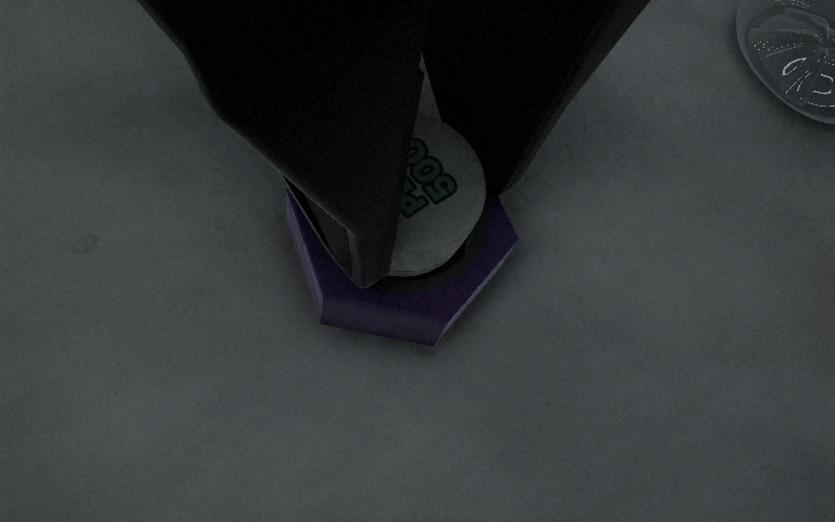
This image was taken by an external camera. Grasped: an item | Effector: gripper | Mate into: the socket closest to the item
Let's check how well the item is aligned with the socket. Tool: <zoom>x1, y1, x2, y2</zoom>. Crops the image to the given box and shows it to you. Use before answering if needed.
<zoom>180, 70, 520, 410</zoom>
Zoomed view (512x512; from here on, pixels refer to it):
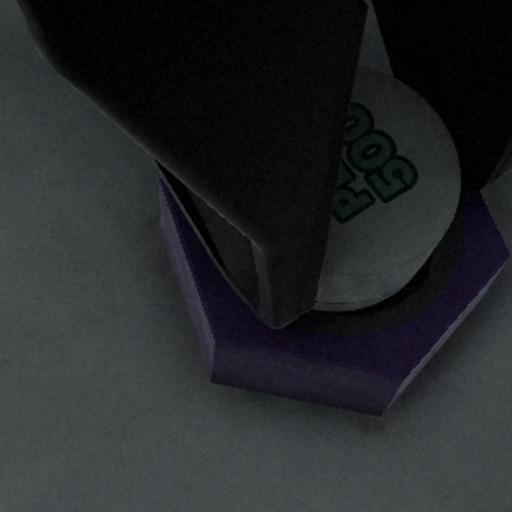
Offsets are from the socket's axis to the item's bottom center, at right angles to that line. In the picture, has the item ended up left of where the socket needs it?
Yes
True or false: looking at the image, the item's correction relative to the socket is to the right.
True
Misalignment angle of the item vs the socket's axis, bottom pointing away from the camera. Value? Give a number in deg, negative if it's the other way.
4
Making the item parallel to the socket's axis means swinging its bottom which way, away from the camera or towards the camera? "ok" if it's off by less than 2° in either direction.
towards
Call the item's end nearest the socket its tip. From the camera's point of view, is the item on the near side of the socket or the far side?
The near side.
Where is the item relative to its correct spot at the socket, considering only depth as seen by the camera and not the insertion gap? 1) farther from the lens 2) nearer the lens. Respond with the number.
2
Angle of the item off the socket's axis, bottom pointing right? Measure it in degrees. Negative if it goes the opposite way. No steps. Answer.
-5
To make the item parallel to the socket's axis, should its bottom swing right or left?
right
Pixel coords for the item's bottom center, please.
[328, 208]
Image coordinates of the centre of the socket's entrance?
[338, 215]
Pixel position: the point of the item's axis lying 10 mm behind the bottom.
[343, 177]
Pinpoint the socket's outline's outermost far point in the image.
[363, 127]
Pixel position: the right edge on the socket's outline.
[442, 246]
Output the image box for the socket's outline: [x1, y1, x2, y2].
[228, 122, 444, 316]
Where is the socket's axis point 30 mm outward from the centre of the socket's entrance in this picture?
[374, 94]
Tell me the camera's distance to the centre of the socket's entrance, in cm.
14.4 cm
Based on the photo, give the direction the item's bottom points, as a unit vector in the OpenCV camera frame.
[-0.22, 0.32, 0.92]
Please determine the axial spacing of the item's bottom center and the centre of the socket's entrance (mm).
3.7
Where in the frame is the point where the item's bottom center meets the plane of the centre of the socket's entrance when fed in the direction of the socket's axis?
[324, 220]
